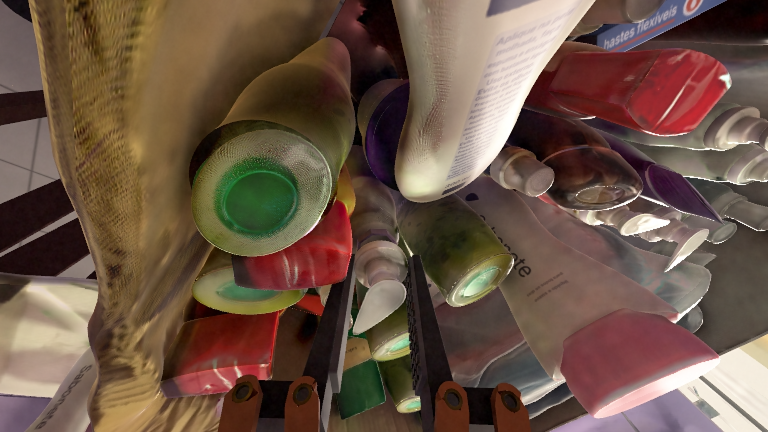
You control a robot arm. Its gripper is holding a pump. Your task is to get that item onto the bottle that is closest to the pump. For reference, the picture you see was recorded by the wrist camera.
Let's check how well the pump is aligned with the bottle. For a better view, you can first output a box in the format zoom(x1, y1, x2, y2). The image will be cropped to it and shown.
zoom(330, 210, 440, 320)
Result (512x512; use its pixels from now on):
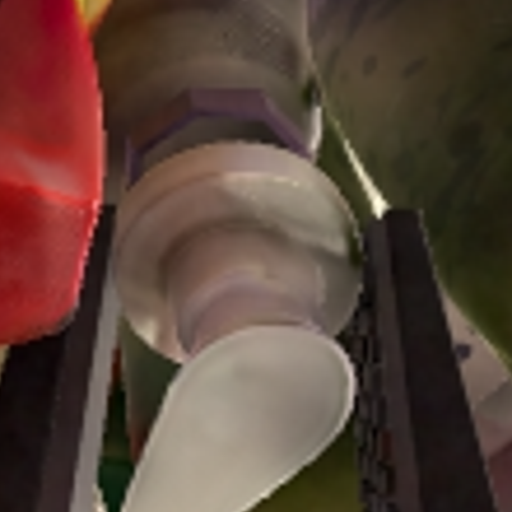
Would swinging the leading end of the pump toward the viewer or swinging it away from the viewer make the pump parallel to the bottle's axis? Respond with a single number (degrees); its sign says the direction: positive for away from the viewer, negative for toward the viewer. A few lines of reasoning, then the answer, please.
Leading end at (232, 241)
20 mm back along its center line: (243, 353)
If it were straight, that would be at (263, 363)
The difference has a component of 13.9 px toward the viewer
At about 5.96 px/mm, that's 13.9 / 5.96 = 2.3 mm
Its tail end leans asin(2.3 / 20) = 7° that way, so its leading end points away from the viewer
=> -7
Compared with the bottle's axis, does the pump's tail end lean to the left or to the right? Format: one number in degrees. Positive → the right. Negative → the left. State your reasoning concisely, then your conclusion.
Leading end at (232, 241)
20 mm back along its center line: (243, 353)
If it were straight, that would be at (263, 363)
The difference has a component of 17.0 px to the left
At about 8.94 px/mm, that's 17.0 / 8.94 = 1.9 mm
Its tail end leans asin(1.9 / 20) = 5° that way, so its leading end points to the right
=> -5
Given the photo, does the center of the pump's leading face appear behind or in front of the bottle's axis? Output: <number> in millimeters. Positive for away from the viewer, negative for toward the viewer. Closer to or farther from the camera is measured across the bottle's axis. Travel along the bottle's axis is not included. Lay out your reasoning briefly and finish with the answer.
Leading end at (232, 241), bottle at (218, 183)
Gap along the axis ≈ 12.3 mm
Pushed straight on, it lands at (216, 179)
Its miss has a component of 3.5 px toward the viewer
Scale that way ≈ 5.54 px/mm
Offset = 3.5 / 5.54 = 0.6 mm
=> -0.6
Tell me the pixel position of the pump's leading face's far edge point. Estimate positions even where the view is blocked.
(254, 332)
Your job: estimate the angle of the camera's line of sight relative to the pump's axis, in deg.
38 degrees
